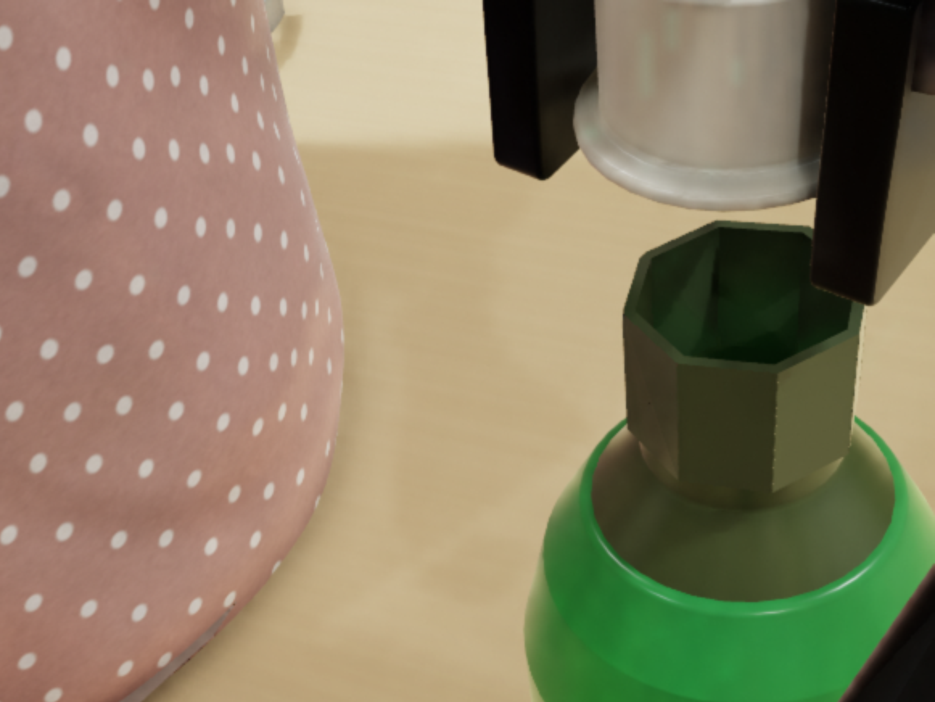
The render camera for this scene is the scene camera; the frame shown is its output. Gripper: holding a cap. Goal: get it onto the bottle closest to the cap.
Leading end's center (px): [736, 115]
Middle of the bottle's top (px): [747, 291]
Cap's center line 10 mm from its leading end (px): [738, 36]
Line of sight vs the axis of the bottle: 50°
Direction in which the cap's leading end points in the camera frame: [0.17, 0.69, 0.70]
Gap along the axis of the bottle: 22.2 mm
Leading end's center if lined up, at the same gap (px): [751, 134]
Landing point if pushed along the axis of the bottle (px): [733, 271]
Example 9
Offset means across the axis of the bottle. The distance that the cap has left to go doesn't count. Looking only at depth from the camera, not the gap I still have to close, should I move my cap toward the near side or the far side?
Toward the near side.
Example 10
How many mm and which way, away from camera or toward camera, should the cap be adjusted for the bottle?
3.9 mm toward the camera.
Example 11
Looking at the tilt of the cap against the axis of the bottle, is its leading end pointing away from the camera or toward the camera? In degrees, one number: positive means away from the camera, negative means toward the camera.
1
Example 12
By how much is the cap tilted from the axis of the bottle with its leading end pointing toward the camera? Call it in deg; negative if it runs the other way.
-1
